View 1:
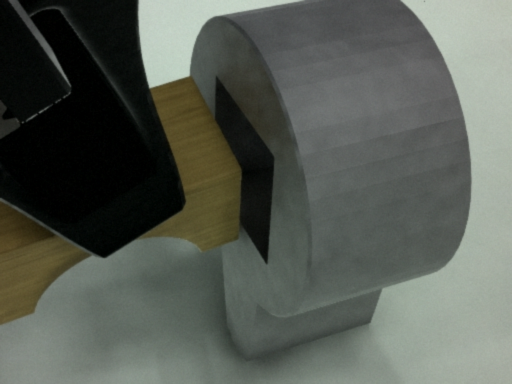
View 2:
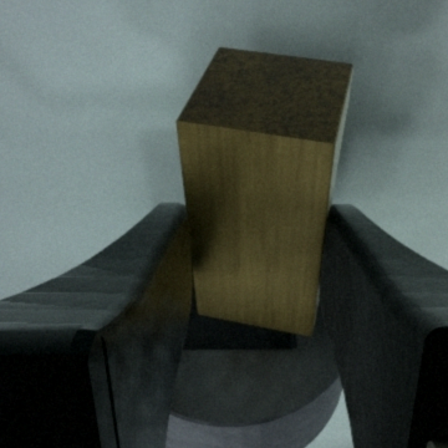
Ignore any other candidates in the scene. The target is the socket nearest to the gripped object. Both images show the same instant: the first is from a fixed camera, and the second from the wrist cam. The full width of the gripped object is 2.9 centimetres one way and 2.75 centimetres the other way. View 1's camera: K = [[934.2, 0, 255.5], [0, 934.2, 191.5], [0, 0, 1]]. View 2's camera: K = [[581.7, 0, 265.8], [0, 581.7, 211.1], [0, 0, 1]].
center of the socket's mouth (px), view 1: (241, 169)
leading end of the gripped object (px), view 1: (215, 158)
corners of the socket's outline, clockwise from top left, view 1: (215, 74), (274, 157), (267, 266), (214, 180)
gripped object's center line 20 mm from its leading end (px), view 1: (132, 186)
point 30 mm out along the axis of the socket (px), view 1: (110, 201)
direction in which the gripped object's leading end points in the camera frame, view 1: [0.91, -0.32, 0.26]
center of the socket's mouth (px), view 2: (233, 296)
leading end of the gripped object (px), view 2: (266, 282)
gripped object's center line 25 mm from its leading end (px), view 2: (267, 214)
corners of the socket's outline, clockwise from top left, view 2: (176, 248), (291, 248), (297, 349), (167, 350)
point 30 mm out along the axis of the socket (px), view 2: (230, 225)
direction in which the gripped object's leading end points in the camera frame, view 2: [-0.01, 0.72, 0.70]
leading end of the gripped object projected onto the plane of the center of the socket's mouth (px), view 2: (265, 287)
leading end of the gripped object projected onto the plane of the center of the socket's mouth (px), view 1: (226, 156)
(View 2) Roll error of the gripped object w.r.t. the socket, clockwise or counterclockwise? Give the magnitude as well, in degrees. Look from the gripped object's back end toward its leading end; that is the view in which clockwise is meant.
14° clockwise
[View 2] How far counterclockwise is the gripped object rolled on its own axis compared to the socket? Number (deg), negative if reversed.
-14
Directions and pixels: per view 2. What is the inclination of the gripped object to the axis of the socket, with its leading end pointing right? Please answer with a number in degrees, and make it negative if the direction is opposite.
0
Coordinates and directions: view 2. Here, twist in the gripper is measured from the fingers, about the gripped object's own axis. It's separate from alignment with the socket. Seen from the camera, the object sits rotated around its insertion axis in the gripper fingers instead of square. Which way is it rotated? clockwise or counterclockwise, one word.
clockwise
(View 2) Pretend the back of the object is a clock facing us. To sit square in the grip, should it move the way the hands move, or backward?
It should move backward, 14°.
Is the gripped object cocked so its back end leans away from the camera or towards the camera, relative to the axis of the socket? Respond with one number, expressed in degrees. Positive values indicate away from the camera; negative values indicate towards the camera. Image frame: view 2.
+6
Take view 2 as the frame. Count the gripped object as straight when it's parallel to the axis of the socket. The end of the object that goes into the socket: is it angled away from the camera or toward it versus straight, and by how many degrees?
Toward the camera, 6°
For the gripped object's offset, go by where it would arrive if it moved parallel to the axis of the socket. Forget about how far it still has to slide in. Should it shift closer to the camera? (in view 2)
Yes
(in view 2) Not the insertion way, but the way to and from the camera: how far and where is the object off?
2.5 mm too far from the camera
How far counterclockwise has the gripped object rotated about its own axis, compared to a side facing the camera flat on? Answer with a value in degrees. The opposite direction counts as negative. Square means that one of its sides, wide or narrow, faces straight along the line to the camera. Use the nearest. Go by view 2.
-12
